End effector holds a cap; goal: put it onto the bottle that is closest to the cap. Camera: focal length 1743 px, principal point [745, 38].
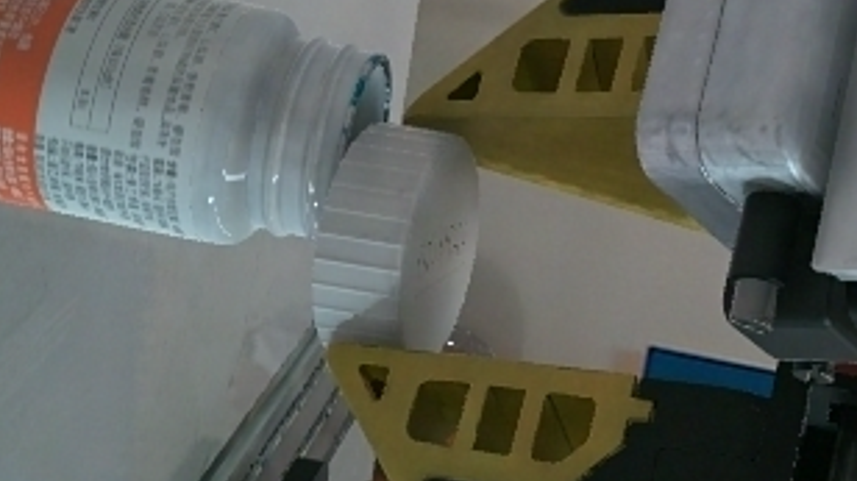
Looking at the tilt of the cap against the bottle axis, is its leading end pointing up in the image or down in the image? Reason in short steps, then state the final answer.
Leading end at [361, 239]
10 mm back along its center line: [414, 247]
If it were straight, that would be at [416, 250]
The difference has a component of 2.2 px up in the image
At about 5.72 px/mm, that's 2.2 / 5.72 = 0.4 mm
Its tail end leans asin(0.4 / 10) = 2° that way, so its leading end points down in the image
So: Down

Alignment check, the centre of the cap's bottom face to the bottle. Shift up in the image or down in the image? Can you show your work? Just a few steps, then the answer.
Leading end at [361, 239], bottle at [365, 148]
Gap along the axis ≈ 4.1 mm
Pushed straight on, it lands at [338, 234]
Its miss has a component of 89.3 px down in the image
Scale that way ≈ 5.61 px/mm
Offset = 89.3 / 5.61 = 15.9 mm
So: Up

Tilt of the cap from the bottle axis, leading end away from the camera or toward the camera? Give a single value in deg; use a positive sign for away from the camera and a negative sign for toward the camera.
9
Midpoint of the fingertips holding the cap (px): [358, 238]
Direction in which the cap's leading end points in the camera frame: [-0.98, -0.14, 0.16]
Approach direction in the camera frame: [-0.98, -0.20, 0.00]
